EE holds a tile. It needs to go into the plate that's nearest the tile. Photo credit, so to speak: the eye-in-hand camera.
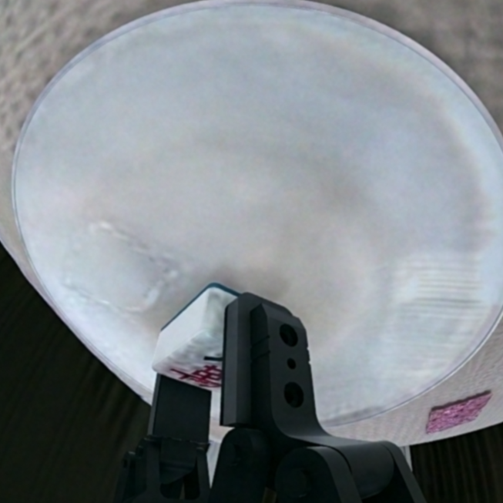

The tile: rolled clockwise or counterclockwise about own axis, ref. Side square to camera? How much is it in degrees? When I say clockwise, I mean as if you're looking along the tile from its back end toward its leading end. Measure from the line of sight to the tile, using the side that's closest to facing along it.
Clockwise, 29.1°
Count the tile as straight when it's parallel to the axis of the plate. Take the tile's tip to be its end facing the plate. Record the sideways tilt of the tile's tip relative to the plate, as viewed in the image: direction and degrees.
Left, 7.2°
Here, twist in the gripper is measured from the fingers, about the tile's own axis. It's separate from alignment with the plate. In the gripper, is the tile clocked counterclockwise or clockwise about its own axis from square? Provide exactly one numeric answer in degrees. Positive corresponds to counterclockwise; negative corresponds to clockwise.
0.4
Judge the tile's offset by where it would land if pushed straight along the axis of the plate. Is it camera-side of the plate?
No.
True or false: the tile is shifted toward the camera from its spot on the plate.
False
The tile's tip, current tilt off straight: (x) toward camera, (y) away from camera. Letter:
x
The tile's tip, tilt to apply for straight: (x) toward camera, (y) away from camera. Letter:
y
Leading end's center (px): [221, 324]
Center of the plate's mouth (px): [228, 312]
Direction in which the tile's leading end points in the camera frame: [0.07, -0.62, 0.78]
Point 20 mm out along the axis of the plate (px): [216, 357]
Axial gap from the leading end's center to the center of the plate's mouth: 5.3 mm
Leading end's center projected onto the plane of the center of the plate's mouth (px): [224, 313]
